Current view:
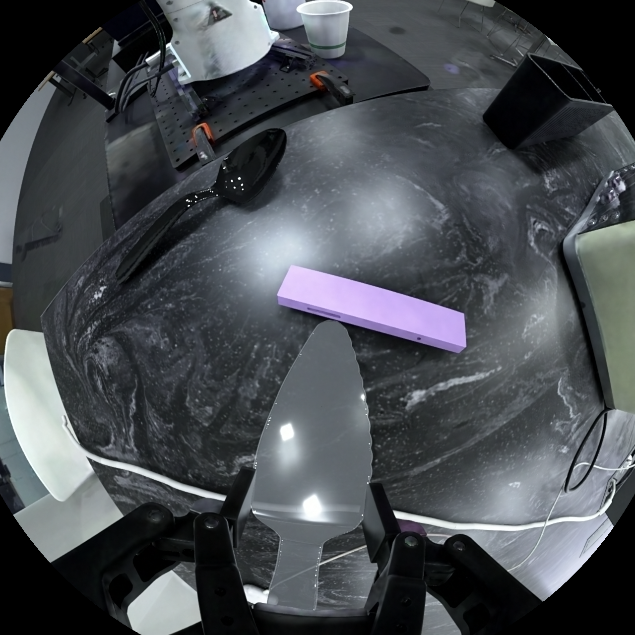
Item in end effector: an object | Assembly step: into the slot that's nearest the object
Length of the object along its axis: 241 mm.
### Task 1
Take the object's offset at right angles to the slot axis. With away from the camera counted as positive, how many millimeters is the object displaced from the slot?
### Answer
-4.1 mm
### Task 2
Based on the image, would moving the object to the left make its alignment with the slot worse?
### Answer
No
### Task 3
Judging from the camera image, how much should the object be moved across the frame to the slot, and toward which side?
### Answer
7.3 mm toward the left
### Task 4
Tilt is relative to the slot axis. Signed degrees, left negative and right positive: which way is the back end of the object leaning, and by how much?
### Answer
+8°
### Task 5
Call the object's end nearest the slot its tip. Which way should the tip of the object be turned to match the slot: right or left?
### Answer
Right
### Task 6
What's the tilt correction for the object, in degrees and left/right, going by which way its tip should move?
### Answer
8° right
